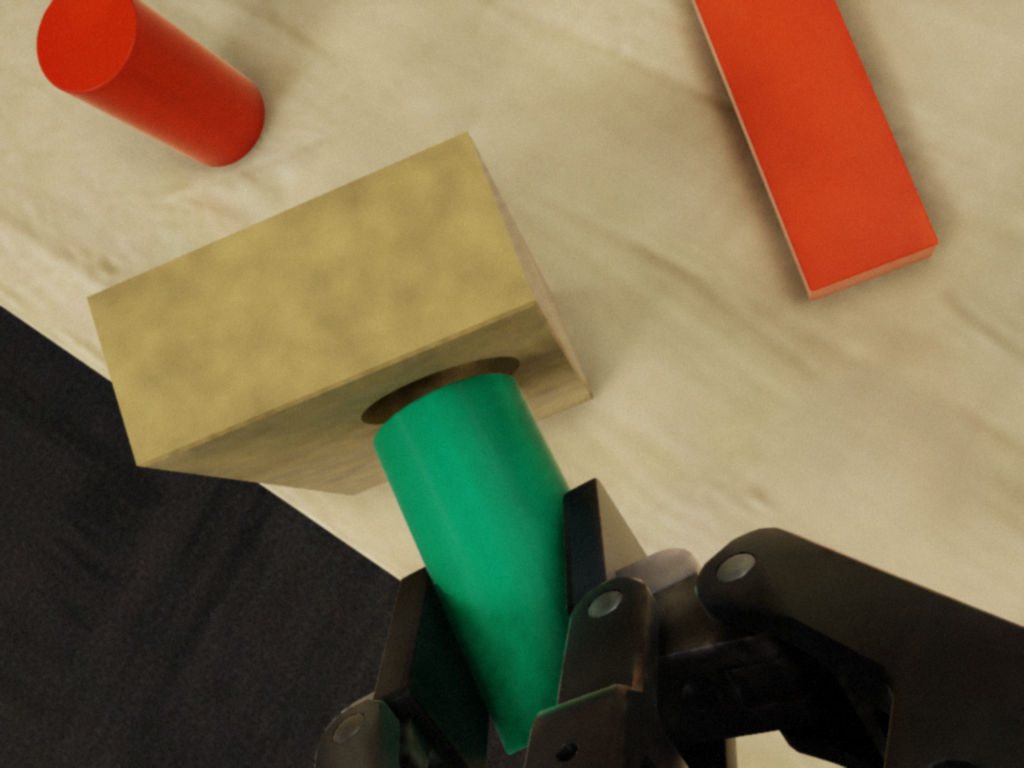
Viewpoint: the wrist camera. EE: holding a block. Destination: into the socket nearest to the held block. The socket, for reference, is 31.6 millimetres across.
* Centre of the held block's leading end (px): [445, 413]
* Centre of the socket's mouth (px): [441, 391]
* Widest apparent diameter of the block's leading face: 157 px
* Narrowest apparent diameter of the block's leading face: 50 px
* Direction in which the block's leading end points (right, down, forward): [-0.42, -0.85, 0.32]
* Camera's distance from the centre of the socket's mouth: 18.9 cm
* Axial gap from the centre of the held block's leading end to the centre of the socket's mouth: 4.1 mm
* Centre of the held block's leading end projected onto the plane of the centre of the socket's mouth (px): [437, 393]
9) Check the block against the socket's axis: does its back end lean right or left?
Right
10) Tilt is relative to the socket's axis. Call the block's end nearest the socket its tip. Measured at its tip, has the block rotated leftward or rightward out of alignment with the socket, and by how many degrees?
Leftward, 4.5°
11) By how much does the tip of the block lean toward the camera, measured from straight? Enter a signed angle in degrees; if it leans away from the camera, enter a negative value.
-7.2°
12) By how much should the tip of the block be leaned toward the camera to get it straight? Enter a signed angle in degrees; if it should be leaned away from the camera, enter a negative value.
7.2°
